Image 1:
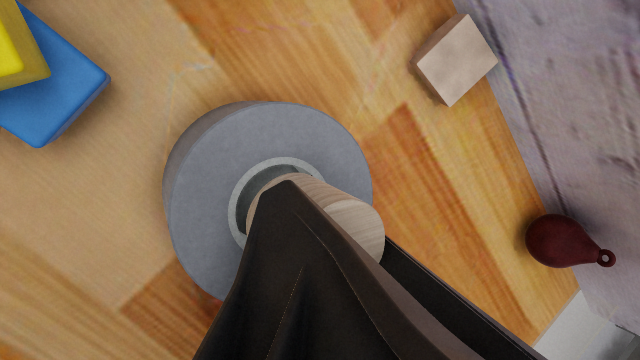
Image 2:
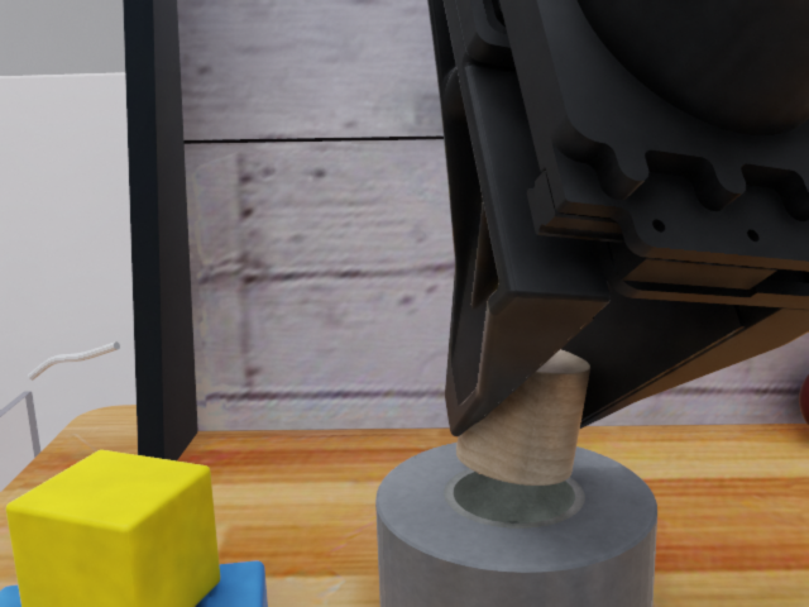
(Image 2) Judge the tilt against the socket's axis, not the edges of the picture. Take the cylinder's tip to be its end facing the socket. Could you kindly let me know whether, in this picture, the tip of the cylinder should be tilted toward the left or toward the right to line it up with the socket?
The tip should be tilted toward the right.
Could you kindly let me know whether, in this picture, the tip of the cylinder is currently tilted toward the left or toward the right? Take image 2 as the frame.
The tip is tilted toward the left.
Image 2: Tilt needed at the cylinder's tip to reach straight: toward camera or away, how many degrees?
Away, 4°
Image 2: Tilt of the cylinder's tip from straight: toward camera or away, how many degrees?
Toward, 4°
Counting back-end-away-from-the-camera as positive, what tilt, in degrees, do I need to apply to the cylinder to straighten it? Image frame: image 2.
-4 degrees
